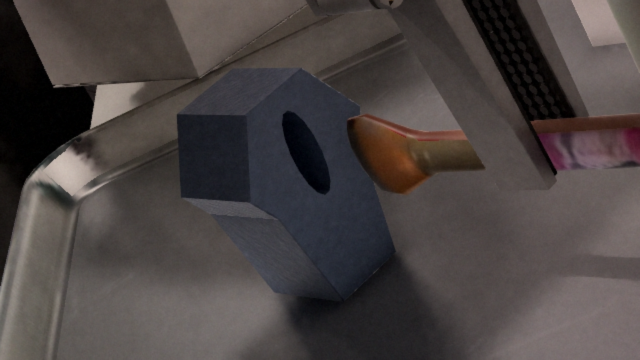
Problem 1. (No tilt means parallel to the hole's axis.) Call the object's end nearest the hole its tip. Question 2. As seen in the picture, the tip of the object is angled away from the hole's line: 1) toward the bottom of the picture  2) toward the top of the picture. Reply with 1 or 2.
1
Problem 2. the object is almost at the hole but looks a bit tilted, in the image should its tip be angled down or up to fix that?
its tip should be angled up.
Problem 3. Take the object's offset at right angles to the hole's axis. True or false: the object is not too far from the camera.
True
